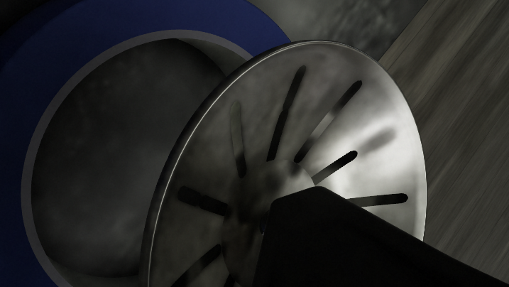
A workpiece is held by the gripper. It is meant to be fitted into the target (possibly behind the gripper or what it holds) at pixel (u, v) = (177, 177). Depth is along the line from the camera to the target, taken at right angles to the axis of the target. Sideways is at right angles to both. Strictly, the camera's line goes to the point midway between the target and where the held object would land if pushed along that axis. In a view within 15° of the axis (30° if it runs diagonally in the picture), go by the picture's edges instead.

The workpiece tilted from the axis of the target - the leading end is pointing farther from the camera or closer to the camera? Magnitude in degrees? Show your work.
Leading end at (267, 222)
10 mm back along its center line: (298, 232)
If it were straight, that would be at (295, 237)
The difference has a component of 1.1 px farther from the camera
At about 3.22 px/mm, that's 1.1 / 3.22 = 0.3 mm
Its back end leans asin(0.3 / 10) = 2° that way, so its leading end points closer to the camera
Answer: 2° closer
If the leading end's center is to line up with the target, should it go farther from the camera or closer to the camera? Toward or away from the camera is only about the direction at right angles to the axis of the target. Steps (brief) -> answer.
Leading end at (267, 222), target at (177, 177)
Gap along the axis ≈ 36.6 mm
Pushed straight in, it lands at (189, 180)
Its miss has a component of 12.0 px farther from the camera
Scale that way ≈ 3.01 px/mm
Offset = 12.0 / 3.01 = 4.0 mm
Answer: Closer
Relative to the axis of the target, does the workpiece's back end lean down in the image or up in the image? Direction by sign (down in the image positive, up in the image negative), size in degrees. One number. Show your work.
Leading end at (267, 222)
10 mm back along its center line: (298, 232)
If it were straight, that would be at (295, 237)
The difference has a component of 5.7 px up in the image
At about 4.65 px/mm, that's 5.7 / 4.65 = 1.2 mm
Its back end leans asin(1.2 / 10) = 7° that way, so its leading end points down in the image
Answer: -7
